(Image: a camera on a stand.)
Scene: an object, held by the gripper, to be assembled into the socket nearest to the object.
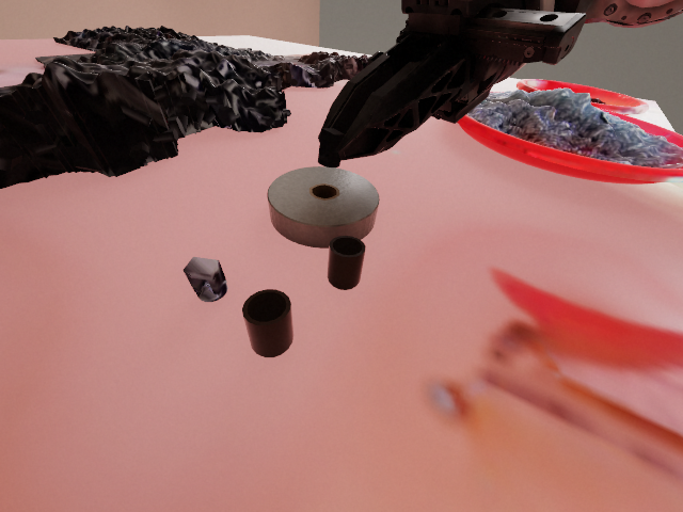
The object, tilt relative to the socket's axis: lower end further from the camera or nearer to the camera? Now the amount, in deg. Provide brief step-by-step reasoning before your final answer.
If it were straight, the object would be seen about 65° from end-on
It's seen about 71° from end-on
Its top leans 71 - 65 = 6° further from the camera, so its lower end points nearer to the camera
Final answer: 6° nearer
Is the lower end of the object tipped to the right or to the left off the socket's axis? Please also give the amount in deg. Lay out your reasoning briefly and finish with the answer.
Lower end at [328, 164]
10 mm back along its center line: [331, 144]
If it were straight, that would be at [329, 144]
The difference has a component of 2.3 px to the right
At about 2.03 px/mm, that's 2.3 / 2.03 = 1.1 mm
Its top leans asin(1.1 / 10) = 6° that way, so its lower end points to the left
Final answer: 6° left
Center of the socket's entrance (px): [324, 191]
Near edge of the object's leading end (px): [328, 168]
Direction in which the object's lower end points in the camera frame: [-0.18, 0.76, 0.62]
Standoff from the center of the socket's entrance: 15.2 mm
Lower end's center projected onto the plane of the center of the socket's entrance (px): [327, 190]
